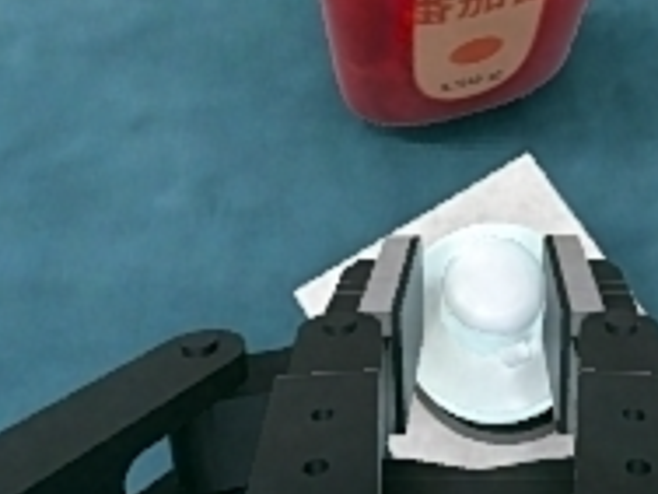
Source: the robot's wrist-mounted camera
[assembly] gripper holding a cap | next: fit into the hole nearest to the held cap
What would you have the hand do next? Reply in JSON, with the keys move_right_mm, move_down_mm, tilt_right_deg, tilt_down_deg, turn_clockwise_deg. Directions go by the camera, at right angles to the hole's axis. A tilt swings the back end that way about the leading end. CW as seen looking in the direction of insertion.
{"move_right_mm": 2.3, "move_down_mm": 0.6, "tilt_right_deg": 6, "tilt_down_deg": 3, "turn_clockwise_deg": 0}
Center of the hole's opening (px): (504, 337)
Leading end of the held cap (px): (496, 330)
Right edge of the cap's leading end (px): (588, 329)
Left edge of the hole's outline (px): (410, 335)
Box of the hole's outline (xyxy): [410, 248, 596, 433]
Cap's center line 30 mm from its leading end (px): (493, 290)
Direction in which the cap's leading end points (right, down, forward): [0.03, 0.38, 0.92]
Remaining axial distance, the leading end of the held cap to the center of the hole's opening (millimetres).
Can't tell exactly when looking along the axis: about 0 to 14 mm. A look from the side would settle it.
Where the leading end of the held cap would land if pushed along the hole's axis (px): (494, 334)
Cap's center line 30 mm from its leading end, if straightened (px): (509, 299)
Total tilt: 7 degrees
